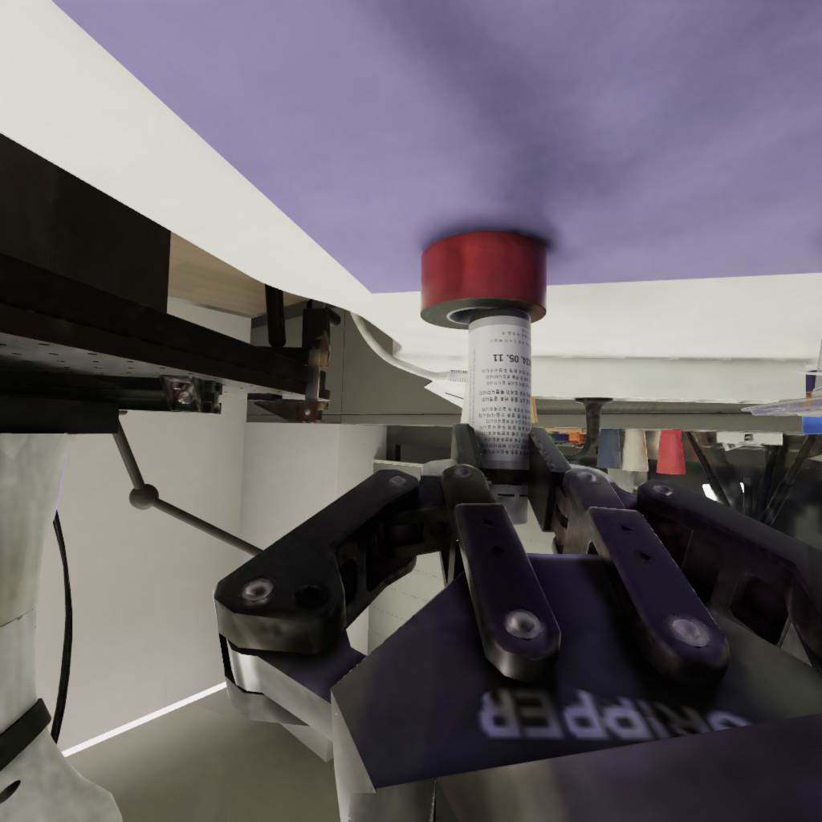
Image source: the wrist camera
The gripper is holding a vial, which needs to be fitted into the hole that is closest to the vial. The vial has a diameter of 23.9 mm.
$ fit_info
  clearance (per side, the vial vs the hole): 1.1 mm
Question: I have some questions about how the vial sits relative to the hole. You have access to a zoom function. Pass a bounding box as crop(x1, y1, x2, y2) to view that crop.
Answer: crop(330, 200, 690, 560)
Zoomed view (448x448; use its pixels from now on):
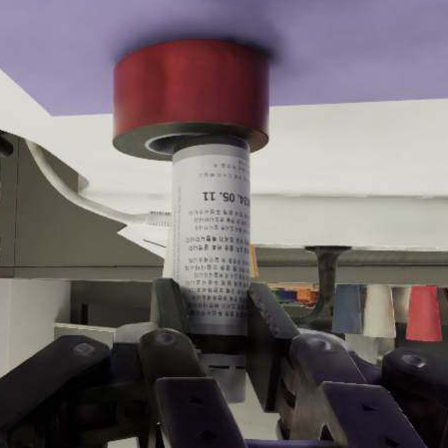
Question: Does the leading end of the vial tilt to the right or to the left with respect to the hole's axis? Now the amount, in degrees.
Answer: 0°
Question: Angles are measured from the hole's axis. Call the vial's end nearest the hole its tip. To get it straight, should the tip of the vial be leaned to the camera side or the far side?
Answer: Lean it 6° to the camera side.
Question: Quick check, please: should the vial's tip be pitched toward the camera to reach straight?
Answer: Yes
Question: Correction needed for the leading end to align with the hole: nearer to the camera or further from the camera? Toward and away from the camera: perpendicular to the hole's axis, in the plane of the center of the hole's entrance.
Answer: Further
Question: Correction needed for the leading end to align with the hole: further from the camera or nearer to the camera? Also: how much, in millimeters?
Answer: 10.8 mm further
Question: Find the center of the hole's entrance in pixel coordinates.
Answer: [189, 145]
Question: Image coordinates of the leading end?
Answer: [210, 146]
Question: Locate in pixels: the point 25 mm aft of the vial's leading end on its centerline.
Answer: [210, 223]
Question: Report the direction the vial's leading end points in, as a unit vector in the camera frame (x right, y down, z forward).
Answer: [0.04, -0.99, 0.14]
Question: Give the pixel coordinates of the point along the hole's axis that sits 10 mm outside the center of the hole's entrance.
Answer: [188, 174]
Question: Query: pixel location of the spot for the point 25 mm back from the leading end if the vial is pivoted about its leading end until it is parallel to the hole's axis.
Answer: [209, 225]
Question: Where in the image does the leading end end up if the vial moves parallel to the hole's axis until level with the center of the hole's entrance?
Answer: [211, 136]
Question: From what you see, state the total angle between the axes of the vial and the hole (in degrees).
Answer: 6
